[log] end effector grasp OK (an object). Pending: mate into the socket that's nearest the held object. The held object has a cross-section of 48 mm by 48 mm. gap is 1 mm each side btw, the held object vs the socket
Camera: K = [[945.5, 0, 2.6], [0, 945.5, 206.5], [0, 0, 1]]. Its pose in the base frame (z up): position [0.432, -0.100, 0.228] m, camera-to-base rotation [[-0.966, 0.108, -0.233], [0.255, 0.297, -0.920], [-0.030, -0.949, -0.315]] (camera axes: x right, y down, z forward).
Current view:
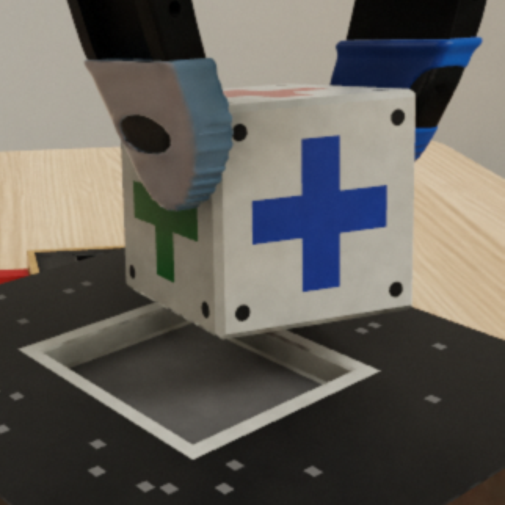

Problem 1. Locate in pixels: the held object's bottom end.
(259, 298)

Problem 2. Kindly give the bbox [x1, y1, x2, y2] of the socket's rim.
[41, 297, 353, 443]

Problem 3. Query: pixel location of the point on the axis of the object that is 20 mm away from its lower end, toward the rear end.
(258, 215)

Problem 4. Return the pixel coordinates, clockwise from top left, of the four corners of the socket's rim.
(41, 350), (192, 297), (353, 369), (192, 443)

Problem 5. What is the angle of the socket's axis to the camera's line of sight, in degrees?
62.7°

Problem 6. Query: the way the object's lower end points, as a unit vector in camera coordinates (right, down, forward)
[0.06, 0.98, 0.17]

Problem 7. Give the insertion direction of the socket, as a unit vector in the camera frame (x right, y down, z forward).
[0.03, 0.95, 0.31]

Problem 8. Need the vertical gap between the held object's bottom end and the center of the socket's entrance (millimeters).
12 mm

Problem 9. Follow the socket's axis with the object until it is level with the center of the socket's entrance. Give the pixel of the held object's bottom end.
(257, 343)

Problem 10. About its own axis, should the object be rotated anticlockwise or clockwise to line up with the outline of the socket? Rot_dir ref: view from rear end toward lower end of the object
Anticlockwise

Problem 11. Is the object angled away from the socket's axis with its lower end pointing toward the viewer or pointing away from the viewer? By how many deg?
Toward, 7.7°

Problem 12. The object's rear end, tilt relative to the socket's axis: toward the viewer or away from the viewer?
Away

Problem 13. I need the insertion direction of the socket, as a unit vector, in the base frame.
[0.00, 0.00, -1.00]

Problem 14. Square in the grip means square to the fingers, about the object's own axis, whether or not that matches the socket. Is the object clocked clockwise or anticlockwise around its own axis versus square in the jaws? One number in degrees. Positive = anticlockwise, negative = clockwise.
-8.9

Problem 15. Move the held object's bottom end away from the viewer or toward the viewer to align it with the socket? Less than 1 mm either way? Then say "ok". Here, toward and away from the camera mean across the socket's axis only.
Toward

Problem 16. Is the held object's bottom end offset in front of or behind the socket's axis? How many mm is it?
Behind, 11 mm

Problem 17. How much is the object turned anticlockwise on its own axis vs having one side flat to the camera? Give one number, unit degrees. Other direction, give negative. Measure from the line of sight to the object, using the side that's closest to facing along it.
31.1

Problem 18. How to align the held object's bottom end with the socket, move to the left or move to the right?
Left

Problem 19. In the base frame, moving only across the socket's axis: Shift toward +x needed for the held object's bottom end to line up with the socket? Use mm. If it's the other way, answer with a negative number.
18

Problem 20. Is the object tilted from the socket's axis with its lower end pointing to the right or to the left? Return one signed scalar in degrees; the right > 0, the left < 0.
3.7
